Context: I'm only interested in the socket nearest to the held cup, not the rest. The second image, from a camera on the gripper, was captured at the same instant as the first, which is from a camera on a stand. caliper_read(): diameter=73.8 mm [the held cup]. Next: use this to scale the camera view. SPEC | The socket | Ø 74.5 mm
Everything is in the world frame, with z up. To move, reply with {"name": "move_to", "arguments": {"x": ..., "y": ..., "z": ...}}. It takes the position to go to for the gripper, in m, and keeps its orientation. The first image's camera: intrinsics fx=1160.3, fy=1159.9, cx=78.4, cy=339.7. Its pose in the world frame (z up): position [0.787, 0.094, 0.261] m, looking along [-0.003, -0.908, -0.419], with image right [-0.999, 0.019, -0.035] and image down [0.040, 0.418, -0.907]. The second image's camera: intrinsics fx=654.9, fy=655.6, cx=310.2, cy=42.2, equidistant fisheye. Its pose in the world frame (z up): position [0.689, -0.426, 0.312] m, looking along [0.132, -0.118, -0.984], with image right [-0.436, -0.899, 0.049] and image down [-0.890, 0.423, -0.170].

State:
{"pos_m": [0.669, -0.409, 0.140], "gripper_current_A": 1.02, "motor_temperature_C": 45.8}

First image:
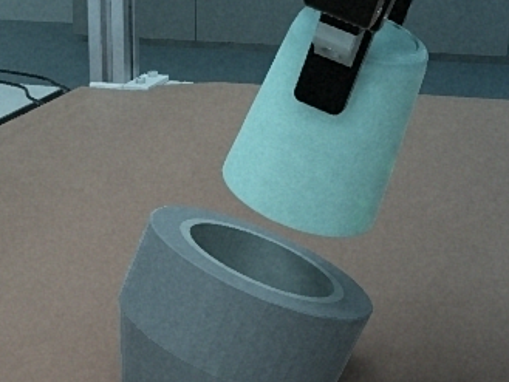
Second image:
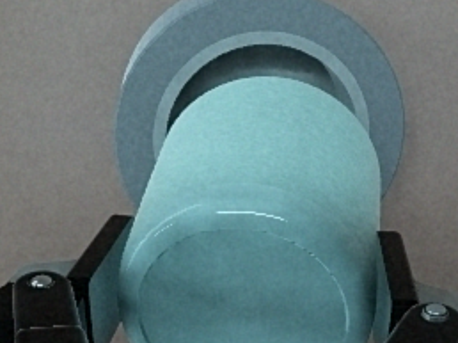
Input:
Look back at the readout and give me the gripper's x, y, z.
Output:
[0.669, -0.409, 0.140]
